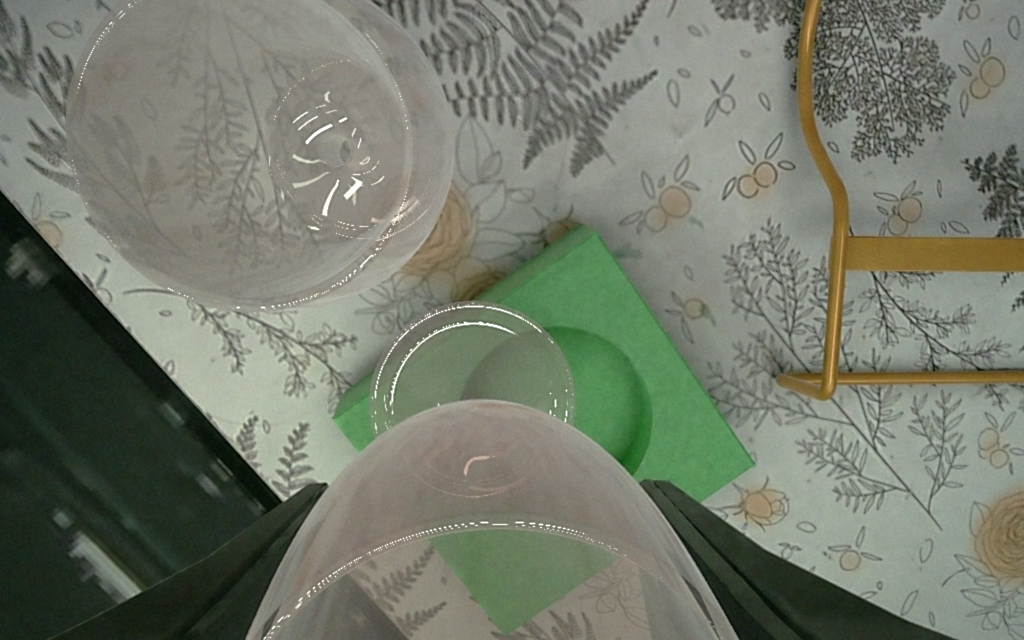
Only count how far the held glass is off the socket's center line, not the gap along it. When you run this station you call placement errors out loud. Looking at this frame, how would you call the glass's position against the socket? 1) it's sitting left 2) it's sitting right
1
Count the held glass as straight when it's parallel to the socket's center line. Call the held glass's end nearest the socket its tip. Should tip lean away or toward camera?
toward
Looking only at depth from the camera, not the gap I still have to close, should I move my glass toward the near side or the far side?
Toward the far side.
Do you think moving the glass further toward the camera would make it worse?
Yes
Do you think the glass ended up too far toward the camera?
Yes
